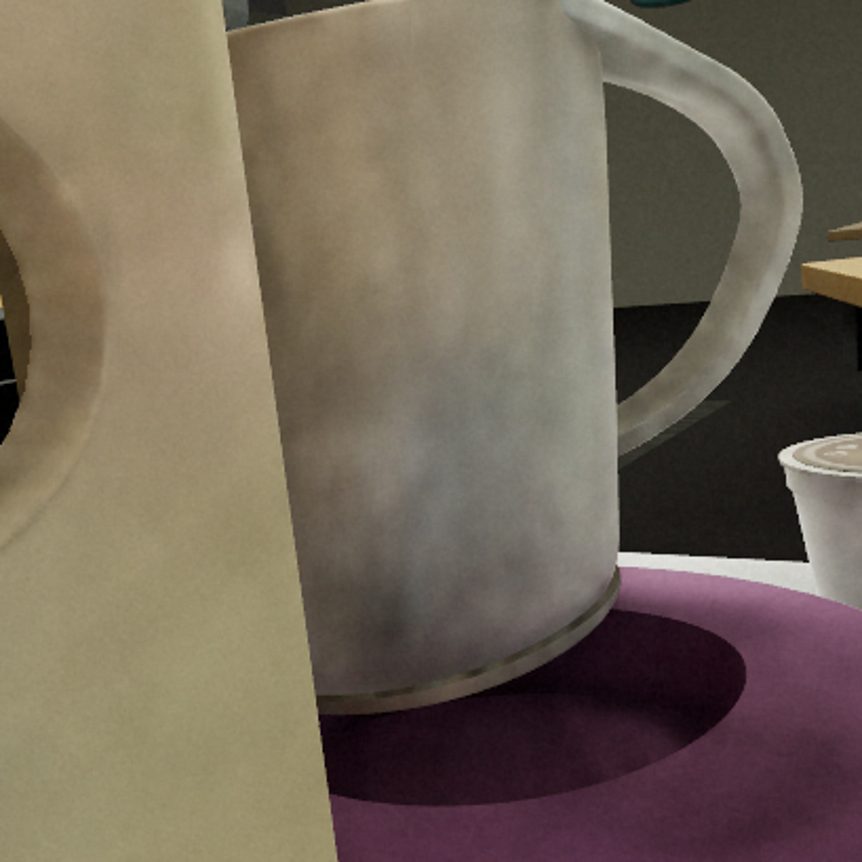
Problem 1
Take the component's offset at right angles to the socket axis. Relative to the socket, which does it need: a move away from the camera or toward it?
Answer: toward
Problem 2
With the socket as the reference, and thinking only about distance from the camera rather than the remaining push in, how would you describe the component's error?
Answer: Further from the camera than the target
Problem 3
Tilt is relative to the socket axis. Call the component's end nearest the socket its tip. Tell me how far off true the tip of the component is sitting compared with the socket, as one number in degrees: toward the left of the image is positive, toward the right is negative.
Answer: -2°
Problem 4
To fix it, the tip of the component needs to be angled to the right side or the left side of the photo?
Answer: It needs to be angled to the left side.
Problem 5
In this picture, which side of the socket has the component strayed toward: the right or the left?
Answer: It has strayed toward the left.
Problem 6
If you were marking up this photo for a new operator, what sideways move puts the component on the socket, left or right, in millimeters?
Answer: Right, 13.3 mm
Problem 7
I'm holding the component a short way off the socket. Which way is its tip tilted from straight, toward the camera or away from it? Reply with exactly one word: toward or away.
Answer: away
